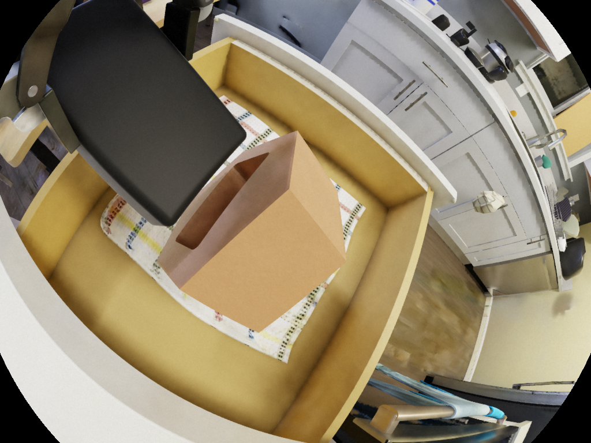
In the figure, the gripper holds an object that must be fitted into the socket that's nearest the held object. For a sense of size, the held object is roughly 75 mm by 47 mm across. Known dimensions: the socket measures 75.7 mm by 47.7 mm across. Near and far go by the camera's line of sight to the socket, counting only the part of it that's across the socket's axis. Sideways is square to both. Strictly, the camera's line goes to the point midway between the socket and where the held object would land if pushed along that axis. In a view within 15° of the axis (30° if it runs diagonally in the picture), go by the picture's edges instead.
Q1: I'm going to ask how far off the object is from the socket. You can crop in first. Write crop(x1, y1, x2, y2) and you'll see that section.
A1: crop(20, 0, 300, 280)
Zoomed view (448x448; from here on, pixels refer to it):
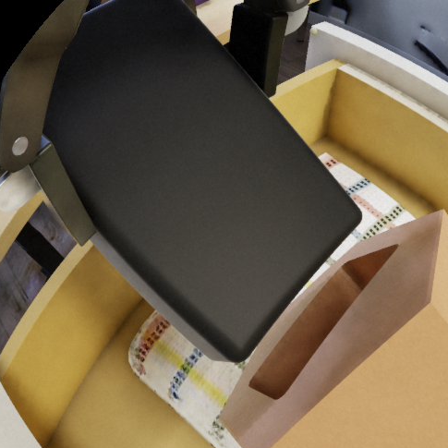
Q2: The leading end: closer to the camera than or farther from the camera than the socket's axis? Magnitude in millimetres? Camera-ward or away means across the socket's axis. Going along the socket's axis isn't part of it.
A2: farther, 1.6 mm
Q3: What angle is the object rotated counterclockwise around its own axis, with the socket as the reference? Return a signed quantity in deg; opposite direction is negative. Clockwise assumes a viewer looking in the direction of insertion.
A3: +3
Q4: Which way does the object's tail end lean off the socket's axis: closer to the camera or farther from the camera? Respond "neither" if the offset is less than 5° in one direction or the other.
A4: neither
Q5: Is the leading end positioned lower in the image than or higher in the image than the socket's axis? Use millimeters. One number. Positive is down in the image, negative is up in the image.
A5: +1.7
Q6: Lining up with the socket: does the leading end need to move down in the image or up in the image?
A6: up
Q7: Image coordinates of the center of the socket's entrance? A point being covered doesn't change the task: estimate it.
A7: (317, 315)
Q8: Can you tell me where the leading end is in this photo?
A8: (286, 291)
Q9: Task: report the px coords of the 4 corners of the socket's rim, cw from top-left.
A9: (344, 262), (403, 241), (279, 401), (246, 385)
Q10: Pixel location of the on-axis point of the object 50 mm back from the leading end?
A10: (200, 199)
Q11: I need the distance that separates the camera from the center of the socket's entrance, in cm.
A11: 14.5 cm
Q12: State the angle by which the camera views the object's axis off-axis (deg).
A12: 80°
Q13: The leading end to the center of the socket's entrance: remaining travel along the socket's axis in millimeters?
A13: 15.9 mm
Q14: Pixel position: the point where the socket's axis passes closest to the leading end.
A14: (290, 288)
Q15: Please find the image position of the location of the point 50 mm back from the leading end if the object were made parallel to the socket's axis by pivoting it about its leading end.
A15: (200, 200)
